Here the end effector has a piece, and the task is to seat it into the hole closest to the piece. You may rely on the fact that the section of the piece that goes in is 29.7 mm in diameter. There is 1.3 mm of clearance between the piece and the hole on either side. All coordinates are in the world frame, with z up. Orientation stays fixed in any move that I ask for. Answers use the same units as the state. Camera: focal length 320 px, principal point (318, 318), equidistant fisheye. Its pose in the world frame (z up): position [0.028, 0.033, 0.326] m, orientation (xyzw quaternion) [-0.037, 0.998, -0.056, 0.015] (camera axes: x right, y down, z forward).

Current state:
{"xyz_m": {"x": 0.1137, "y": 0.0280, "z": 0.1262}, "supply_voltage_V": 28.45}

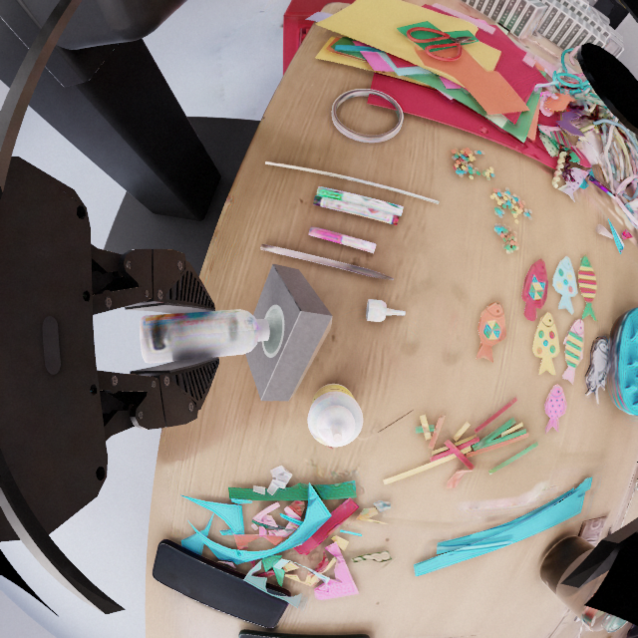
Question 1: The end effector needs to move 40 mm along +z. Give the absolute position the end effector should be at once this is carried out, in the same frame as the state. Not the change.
{"x": 0.1137, "y": 0.0280, "z": 0.1662}
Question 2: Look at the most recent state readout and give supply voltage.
28.45 V
